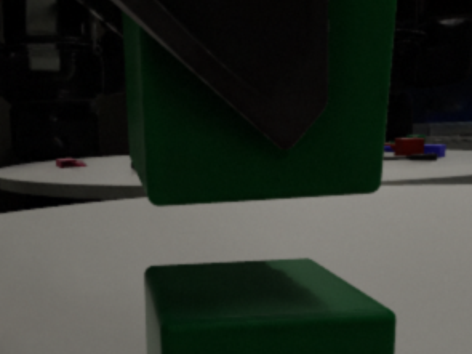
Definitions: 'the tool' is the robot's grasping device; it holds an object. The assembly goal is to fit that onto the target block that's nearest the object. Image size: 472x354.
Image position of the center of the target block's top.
[250, 282]
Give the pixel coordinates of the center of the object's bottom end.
[237, 176]
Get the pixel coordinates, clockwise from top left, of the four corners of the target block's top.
[144, 264], [311, 256], [397, 308], [162, 321]
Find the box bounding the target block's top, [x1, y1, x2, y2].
[144, 256, 397, 321]
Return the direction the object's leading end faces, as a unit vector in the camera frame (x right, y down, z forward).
[0.04, 0.95, 0.31]
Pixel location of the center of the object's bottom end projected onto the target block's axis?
[250, 177]
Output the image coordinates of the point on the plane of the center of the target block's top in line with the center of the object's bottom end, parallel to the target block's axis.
[238, 278]
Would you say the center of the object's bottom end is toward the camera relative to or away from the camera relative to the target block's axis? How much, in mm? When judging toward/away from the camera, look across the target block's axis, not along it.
Away, 4.2 mm
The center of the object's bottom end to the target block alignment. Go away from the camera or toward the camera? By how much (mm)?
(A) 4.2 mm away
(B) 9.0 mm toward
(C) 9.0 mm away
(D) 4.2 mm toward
D
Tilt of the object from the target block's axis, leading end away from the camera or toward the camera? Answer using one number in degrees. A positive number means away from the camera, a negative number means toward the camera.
8
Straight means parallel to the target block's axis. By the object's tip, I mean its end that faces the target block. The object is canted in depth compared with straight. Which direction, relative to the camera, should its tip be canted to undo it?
Toward the camera
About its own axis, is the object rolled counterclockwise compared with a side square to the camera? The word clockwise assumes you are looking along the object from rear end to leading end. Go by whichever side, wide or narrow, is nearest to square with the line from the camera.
Yes
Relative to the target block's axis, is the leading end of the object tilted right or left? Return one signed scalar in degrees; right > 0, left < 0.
-1
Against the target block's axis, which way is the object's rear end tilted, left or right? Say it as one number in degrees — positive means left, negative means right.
-1
